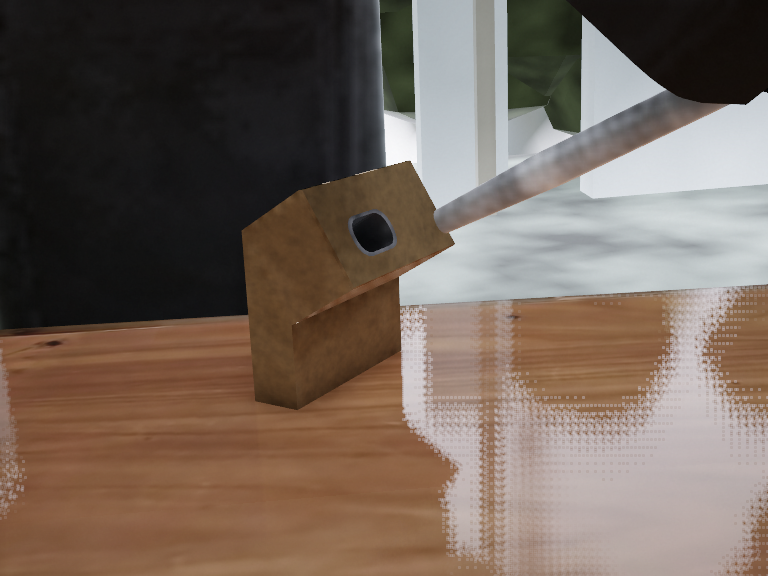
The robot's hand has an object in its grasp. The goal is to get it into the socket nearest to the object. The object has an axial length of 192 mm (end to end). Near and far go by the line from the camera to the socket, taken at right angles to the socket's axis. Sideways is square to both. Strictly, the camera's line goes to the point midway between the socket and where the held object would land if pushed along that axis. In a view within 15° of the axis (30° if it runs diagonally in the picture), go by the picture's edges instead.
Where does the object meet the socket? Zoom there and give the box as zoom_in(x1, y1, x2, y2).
zoom_in(300, 50, 590, 340)
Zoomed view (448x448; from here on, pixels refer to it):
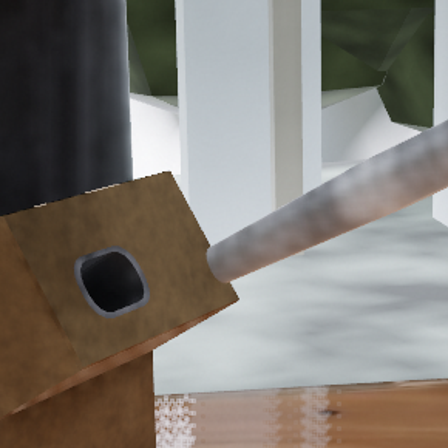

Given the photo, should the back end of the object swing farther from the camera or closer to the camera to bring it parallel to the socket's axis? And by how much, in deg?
5° farther

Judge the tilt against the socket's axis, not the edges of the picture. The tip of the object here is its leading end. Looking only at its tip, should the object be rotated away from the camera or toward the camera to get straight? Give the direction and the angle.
Toward the camera, 5°

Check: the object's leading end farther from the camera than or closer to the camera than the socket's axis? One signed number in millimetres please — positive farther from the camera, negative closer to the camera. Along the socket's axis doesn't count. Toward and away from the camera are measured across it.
5

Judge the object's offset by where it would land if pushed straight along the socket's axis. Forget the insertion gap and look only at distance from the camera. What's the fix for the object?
Move it toward the camera.

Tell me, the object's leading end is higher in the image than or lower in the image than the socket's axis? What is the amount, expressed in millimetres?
6 mm lower

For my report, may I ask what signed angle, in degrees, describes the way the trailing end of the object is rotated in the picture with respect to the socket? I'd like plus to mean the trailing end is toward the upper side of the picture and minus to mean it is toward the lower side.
-4°

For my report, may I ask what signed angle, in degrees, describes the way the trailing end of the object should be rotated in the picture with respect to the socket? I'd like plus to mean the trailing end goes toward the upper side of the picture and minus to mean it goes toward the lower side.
+4°
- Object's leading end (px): (226, 261)
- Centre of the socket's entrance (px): (112, 281)
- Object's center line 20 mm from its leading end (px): (330, 211)
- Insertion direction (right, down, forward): [-0.70, 0.40, 0.58]
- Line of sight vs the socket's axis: 55°
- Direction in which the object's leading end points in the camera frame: [-0.69, 0.31, 0.65]
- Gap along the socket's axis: 16 mm
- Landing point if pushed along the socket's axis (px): (150, 307)
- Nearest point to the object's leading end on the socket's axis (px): (188, 233)
